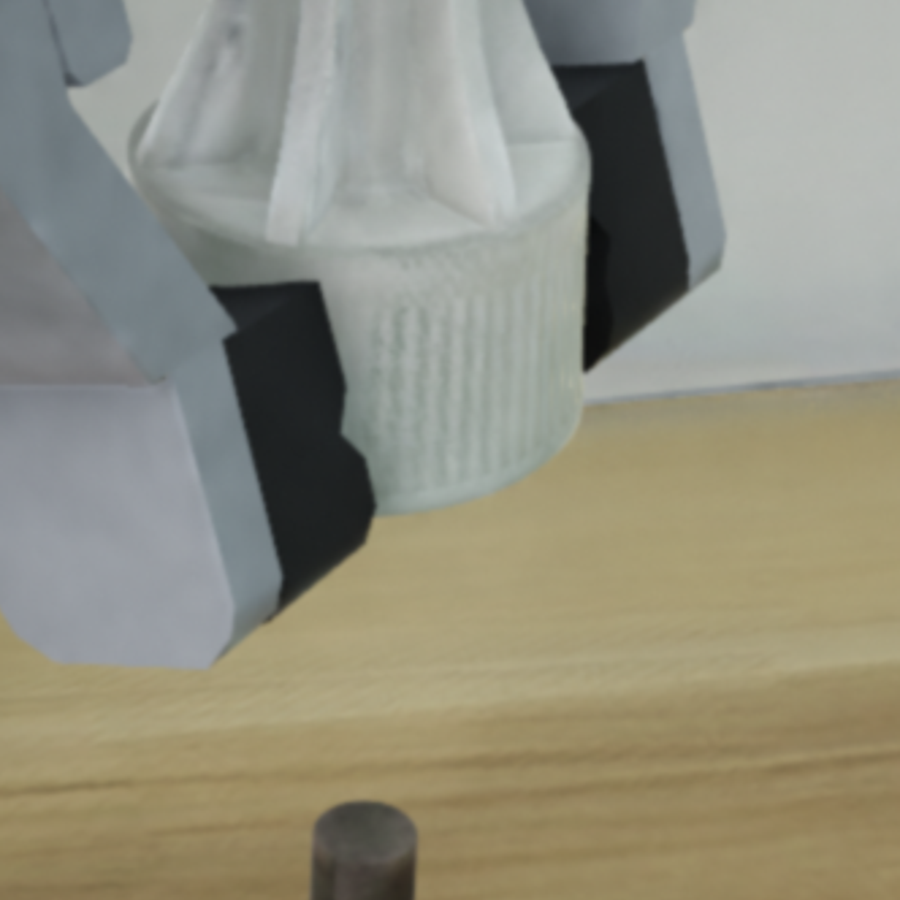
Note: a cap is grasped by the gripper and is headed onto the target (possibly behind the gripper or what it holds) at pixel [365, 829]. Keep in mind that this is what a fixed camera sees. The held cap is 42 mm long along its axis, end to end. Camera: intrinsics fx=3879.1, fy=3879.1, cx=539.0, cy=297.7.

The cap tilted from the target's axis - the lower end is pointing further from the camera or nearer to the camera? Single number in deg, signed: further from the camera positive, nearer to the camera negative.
0
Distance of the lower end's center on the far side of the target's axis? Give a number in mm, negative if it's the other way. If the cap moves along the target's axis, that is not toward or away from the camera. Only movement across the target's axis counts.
2.1
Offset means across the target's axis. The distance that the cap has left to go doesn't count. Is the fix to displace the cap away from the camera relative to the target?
No
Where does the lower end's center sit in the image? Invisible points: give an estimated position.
(349, 398)
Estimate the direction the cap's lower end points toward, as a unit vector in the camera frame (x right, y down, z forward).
[-0.06, 0.88, 0.48]
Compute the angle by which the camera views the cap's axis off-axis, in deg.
60°
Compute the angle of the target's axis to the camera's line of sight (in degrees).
53°
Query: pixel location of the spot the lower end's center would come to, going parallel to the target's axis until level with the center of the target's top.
(331, 808)
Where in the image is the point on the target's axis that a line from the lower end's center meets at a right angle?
(385, 417)
